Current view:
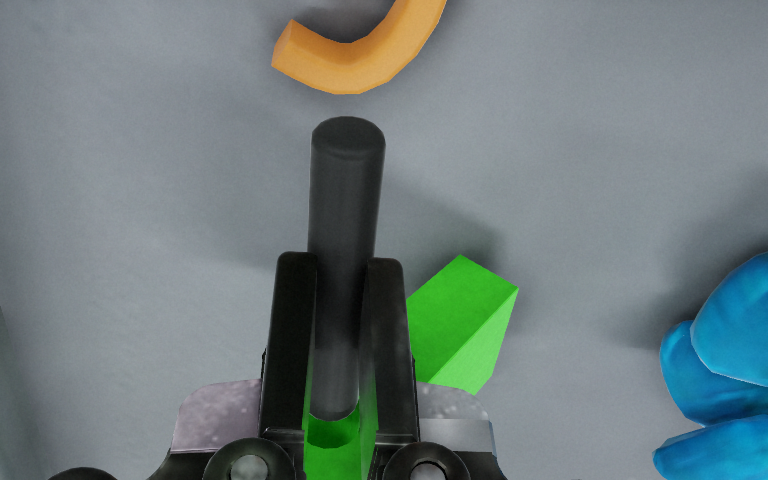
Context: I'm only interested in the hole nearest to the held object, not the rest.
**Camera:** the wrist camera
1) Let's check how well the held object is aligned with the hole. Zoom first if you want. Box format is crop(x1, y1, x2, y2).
crop(210, 230, 460, 480)
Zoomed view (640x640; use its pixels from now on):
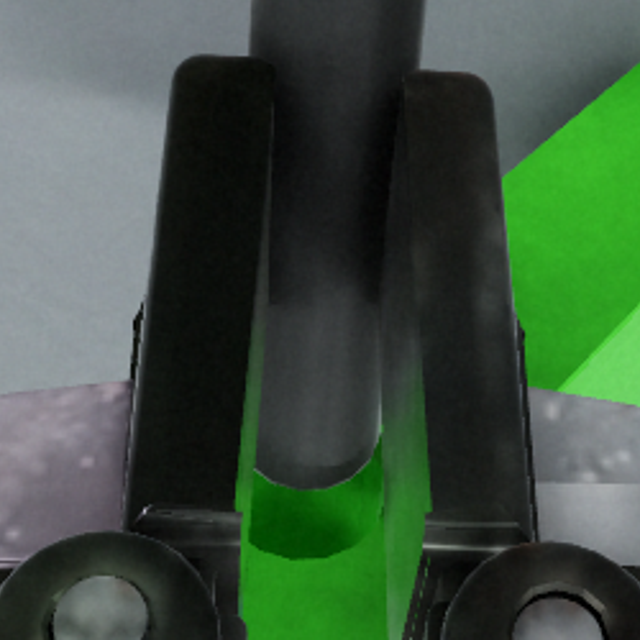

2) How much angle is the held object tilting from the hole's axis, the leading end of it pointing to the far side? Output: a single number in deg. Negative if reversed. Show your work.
Leading end at (307,441)
30 mm back along its center line: (325,187)
If it were straight, that would be at (331,190)
The difference has a component of 3.0 px to the far side
At about 9.76 px/mm, that's 3.0 / 9.76 = 0.3 mm
Its tail end leans asin(0.3 / 30) = 1° that way, so its leading end points to the near side
=> -1

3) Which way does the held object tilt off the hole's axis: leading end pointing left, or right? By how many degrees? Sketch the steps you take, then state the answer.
Leading end at (307,441)
30 mm back along its center line: (325,187)
If it were straight, that would be at (331,190)
The difference has a component of 6.4 px left
At about 13.63 px/mm, that's 6.4 / 13.63 = 0.5 mm
Its tail end leans asin(0.5 / 30) = 1° that way, so its leading end points right
=> right, 1 degree

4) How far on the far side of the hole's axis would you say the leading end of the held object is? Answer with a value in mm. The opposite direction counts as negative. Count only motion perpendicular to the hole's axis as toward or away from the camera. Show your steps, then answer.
Leading end at (307,441), hole at (302,487)
Gap along the axis ≈ 3.3 mm
Pushed straight in, it lands at (304,465)
Its miss has a component of 22.1 px to the far side
Scale that way ≈ 9.88 px/mm
Offset = 22.1 / 9.88 = 2.2 mm
=> 2.2
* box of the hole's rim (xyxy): [219, 420, 386, 559]
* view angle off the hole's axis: 36 degrees
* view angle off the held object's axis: 38 degrees
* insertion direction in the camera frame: [-0.11, 0.76, 0.65]
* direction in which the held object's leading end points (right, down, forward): [-0.09, 0.76, 0.64]
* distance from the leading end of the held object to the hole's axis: 2.2 mm
